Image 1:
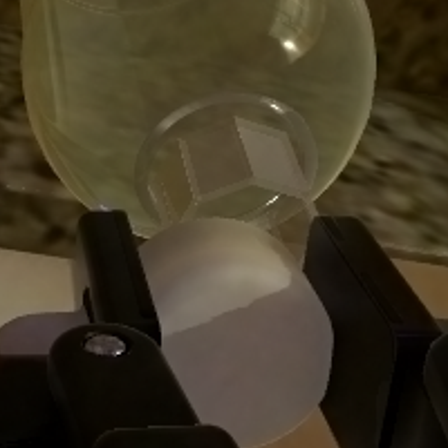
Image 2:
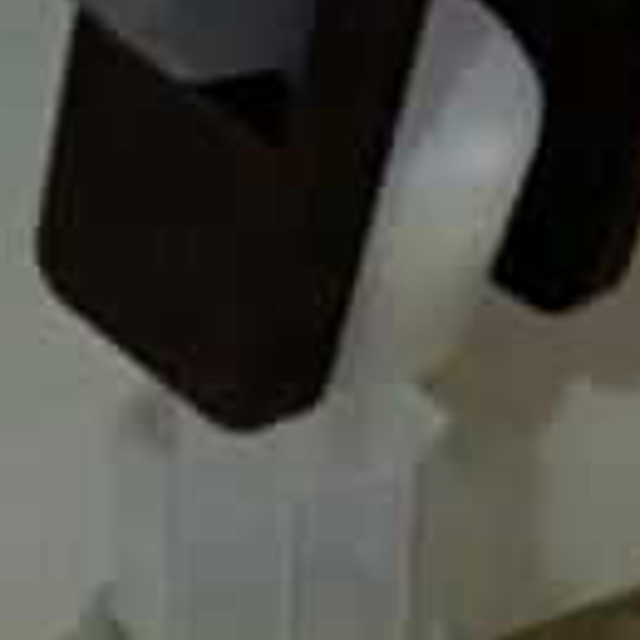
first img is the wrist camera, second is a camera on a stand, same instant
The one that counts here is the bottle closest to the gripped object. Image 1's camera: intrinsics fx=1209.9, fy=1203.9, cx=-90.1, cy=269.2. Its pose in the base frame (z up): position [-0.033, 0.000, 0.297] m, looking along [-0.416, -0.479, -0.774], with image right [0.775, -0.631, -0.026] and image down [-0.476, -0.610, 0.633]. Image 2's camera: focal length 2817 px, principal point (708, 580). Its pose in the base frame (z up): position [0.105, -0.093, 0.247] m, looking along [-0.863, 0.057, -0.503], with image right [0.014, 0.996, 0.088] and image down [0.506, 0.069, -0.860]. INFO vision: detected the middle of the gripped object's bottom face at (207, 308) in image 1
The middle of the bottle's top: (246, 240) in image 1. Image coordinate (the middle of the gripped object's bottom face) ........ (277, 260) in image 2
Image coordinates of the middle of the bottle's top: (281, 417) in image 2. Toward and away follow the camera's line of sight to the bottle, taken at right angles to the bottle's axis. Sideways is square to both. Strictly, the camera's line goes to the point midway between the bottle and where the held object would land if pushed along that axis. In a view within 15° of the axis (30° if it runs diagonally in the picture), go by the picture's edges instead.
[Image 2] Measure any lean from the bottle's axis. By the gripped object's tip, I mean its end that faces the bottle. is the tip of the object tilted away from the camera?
yes

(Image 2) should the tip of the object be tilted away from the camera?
no

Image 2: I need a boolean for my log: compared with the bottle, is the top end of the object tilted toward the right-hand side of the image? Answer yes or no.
yes

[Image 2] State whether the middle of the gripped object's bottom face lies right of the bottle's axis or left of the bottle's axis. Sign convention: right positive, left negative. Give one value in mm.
-0.4

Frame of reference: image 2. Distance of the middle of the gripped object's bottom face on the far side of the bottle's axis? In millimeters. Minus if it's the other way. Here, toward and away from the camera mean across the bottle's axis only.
+8.8

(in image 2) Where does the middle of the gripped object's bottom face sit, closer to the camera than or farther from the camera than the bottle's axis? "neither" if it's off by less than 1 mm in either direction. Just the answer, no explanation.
Farther
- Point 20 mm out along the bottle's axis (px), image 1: (274, 333)
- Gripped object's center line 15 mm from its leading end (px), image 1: (225, 352)
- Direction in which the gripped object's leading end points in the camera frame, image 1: [0.07, -0.35, 0.93]
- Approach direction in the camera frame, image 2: [-0.09, 0.86, 0.50]
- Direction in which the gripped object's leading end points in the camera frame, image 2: [-0.36, 0.71, 0.61]
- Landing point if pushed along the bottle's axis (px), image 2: (276, 360)
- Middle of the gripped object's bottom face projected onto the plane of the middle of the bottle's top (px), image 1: (198, 274)
